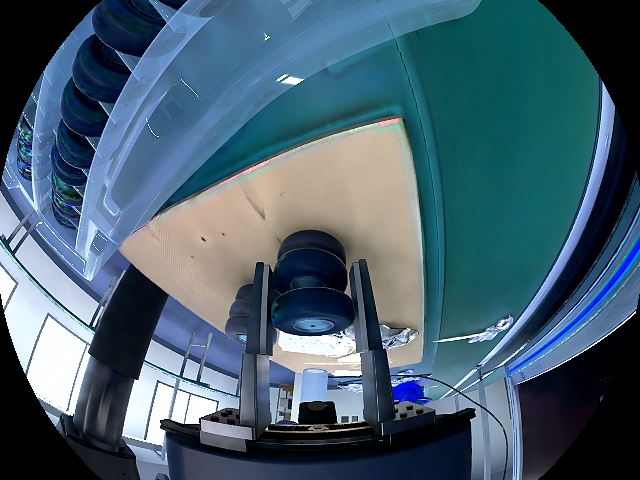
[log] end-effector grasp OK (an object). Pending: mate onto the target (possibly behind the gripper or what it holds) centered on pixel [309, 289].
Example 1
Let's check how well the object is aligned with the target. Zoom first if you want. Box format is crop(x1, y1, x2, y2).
crop(250, 200, 390, 340)
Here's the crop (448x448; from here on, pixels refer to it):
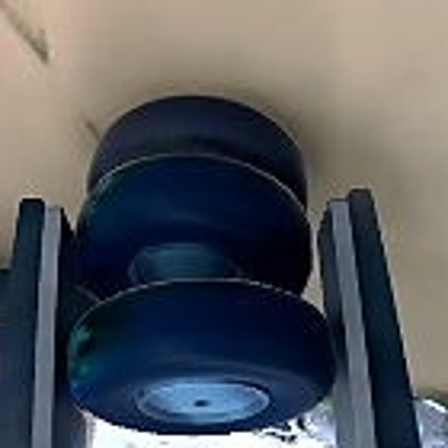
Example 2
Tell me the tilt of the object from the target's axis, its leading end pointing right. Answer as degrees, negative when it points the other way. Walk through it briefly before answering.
Leading end at [200, 328]
10 mm back along its center line: [202, 383]
If it were straight, that would be at [195, 381]
The difference has a component of 7.1 px right
At about 6.17 px/mm, that's 7.1 / 6.17 = 1.2 mm
Its tail end leans asin(1.2 / 10) = 7° that way, so its leading end points left
So: -7
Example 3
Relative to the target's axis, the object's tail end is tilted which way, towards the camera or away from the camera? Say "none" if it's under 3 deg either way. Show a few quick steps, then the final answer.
Leading end at [200, 328]
10 mm back along its center line: [202, 383]
If it were straight, that would be at [195, 381]
The difference has a component of 1.8 px away from the camera
At about 2.5 px/mm, that's 1.8 / 2.5 = 0.7 mm
Its tail end leans asin(0.7 / 10) = 4° that way, so its leading end points towards the camera
So: away
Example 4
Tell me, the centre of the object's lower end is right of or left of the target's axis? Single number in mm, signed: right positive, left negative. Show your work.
Leading end at [200, 328], target at [189, 287]
Gap along the axis ≈ 9.2 mm
Pushed straight on, it lands at [204, 283]
Its miss has a component of 14.3 px right
Scale that way ≈ 5.63 px/mm
Offset = 14.3 / 5.63 = 2.5 mm
So: 2.5
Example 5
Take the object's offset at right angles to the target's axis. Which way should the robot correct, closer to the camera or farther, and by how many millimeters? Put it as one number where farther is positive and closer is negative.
+1.8 mm
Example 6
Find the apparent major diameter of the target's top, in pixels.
220 px
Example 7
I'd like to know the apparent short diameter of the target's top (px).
117 px
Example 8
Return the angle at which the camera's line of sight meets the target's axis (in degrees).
58 deg
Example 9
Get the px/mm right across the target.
5.6
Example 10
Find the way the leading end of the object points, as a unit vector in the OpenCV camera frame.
[-0.05, -0.76, 0.65]
